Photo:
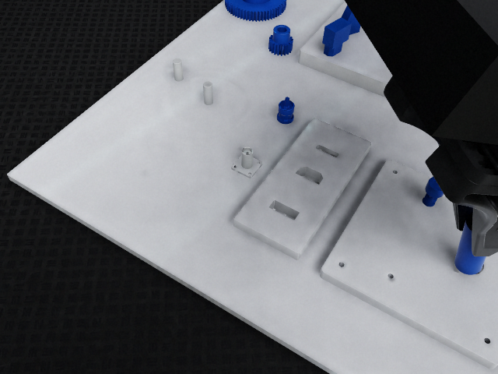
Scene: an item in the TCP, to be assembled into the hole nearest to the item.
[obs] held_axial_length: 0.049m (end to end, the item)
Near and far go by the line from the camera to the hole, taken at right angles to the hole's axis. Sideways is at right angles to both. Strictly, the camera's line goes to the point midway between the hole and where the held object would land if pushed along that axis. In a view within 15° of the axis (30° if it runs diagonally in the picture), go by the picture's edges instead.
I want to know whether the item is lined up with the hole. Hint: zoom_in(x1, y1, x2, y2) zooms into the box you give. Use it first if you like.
zoom_in(398, 220, 498, 320)
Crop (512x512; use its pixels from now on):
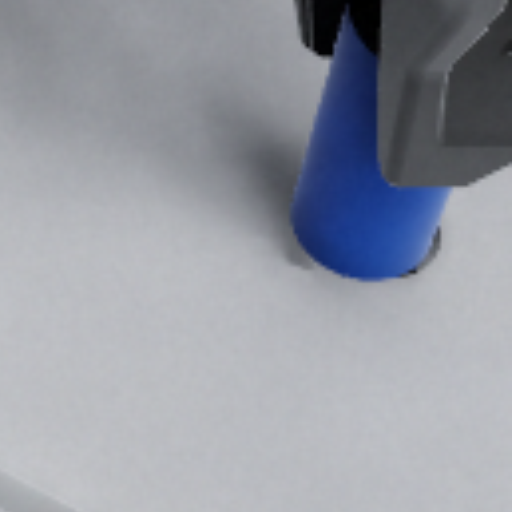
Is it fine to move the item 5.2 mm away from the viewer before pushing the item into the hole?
Not yet. Swing the item's top 8° to the right and 11° away from the viewer, pivoting on its bottom. Then make that move, and push it straight in.
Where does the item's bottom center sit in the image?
(360, 222)
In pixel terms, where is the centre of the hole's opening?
(368, 215)
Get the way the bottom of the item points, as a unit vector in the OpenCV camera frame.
[0.20, 0.58, 0.79]
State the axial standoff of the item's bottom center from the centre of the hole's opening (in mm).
4.6
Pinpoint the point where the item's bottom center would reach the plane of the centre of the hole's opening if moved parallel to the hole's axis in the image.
(346, 241)
